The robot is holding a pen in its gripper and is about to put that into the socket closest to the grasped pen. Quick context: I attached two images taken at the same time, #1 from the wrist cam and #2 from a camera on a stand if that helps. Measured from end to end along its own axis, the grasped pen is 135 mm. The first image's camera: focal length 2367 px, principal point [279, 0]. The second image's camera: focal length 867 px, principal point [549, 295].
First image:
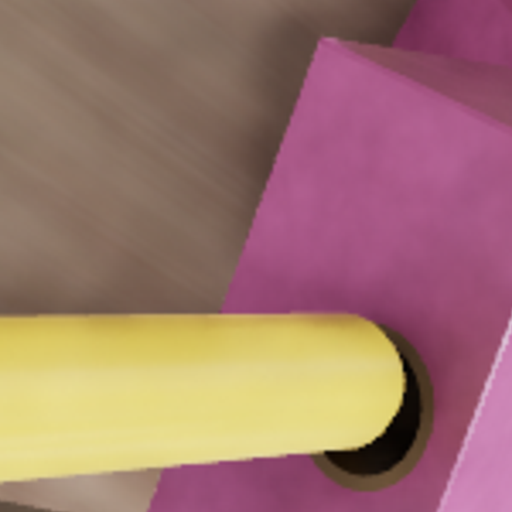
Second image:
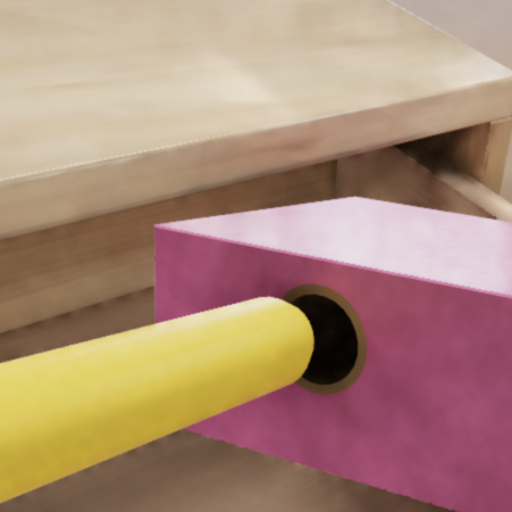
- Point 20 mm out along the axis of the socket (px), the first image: [258, 412]

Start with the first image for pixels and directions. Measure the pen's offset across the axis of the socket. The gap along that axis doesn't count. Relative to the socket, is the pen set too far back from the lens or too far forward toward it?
Too far forward toward the lens, 2.4 mm.

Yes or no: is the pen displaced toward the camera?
Yes
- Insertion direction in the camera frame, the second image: [0.38, -0.19, 0.91]
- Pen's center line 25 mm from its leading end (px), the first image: [226, 389]
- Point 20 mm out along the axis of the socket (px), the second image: [231, 372]

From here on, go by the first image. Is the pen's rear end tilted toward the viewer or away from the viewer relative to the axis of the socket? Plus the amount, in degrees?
0.5° toward

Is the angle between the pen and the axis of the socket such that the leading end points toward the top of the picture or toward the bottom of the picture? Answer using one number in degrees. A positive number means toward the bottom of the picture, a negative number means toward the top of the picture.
-0.5

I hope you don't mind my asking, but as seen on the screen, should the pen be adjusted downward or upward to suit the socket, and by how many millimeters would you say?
Downward, 2.8 mm

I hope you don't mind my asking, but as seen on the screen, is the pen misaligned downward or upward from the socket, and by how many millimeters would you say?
Upward, 2.8 mm
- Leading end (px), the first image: [360, 380]
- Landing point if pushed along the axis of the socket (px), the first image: [379, 379]
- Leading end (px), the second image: [284, 337]
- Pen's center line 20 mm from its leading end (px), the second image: [191, 367]
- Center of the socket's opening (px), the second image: [317, 340]
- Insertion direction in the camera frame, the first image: [0.59, 0.10, 0.80]
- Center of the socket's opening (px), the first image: [363, 405]
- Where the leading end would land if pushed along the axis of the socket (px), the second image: [300, 331]
